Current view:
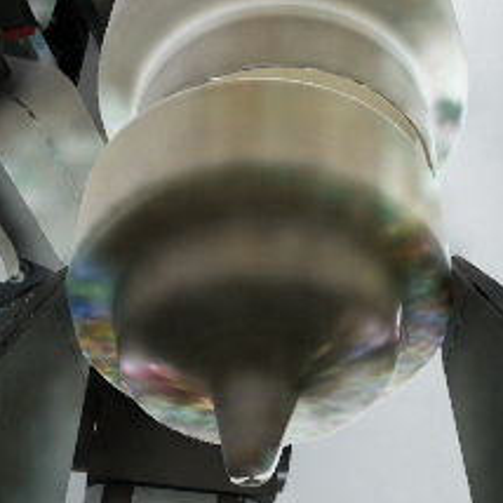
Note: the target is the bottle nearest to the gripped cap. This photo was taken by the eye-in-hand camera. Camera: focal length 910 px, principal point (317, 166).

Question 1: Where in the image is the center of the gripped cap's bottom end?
(262, 223)
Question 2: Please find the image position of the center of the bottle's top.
(282, 194)
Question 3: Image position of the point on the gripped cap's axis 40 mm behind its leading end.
(260, 427)
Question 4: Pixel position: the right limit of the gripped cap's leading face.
(437, 225)
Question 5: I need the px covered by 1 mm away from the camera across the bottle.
4.5
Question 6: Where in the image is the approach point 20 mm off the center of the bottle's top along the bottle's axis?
(281, 278)
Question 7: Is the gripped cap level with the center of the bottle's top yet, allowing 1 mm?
No
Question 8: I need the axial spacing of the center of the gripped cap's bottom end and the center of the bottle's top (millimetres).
5 mm
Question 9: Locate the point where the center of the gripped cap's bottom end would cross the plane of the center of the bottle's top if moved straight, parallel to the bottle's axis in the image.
(263, 205)
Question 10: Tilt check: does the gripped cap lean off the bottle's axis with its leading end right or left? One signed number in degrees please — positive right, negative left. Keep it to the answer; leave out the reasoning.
-1.1
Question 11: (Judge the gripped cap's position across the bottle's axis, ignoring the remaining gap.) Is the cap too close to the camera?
No.
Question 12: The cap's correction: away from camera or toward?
Toward the camera.
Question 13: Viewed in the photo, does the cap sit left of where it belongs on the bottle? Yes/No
Yes
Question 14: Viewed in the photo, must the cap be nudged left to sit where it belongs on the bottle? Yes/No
No
